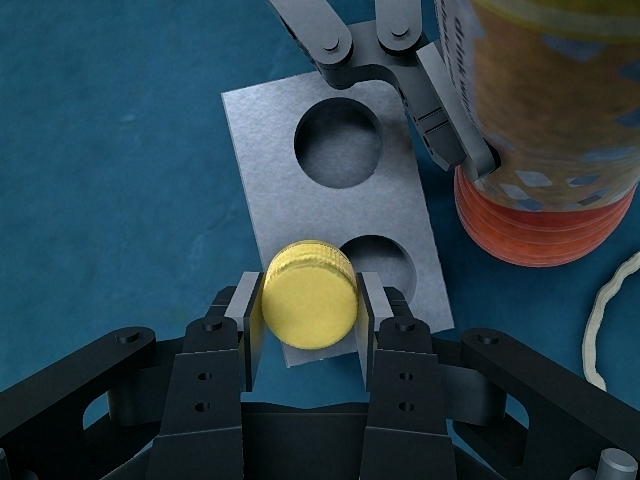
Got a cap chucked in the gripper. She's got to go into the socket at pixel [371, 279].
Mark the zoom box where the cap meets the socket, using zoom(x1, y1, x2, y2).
zoom(130, 80, 510, 460)
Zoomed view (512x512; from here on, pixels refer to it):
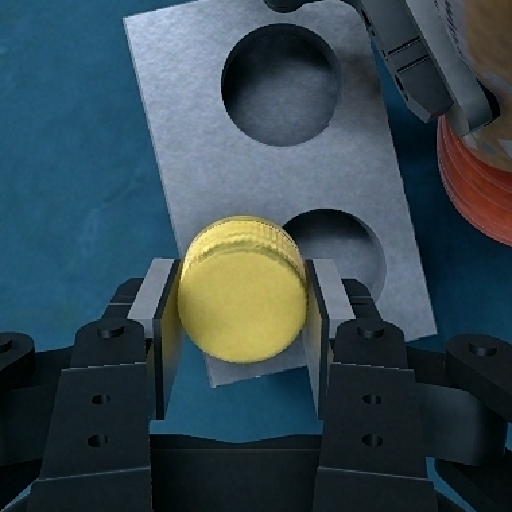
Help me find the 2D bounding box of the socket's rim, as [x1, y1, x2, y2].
[264, 208, 386, 330]
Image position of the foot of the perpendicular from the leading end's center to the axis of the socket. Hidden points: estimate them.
(330, 274)
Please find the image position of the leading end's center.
(243, 273)
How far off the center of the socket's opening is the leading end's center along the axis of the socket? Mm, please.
Hard to tell from nearly end-on: probably 1 to 20 mm. A look from the side would settle it.
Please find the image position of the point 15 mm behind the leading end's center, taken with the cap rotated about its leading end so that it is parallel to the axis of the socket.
(242, 280)
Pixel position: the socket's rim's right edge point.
(386, 269)
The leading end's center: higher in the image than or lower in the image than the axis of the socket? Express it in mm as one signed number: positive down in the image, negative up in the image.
-0.3
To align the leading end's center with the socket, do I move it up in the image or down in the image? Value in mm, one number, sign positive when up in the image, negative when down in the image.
-0.3
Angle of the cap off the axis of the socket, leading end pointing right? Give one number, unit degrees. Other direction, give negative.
0
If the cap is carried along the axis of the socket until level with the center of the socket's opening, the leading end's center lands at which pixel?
(243, 268)
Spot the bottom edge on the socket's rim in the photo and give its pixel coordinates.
(325, 330)
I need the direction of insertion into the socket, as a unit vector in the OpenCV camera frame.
[-0.01, -0.02, 1.00]
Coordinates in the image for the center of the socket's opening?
(325, 269)
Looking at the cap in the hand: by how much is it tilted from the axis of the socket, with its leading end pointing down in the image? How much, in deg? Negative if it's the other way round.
-15
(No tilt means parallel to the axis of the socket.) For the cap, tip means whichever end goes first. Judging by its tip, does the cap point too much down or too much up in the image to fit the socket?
up
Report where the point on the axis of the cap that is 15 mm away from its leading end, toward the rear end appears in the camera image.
(243, 297)
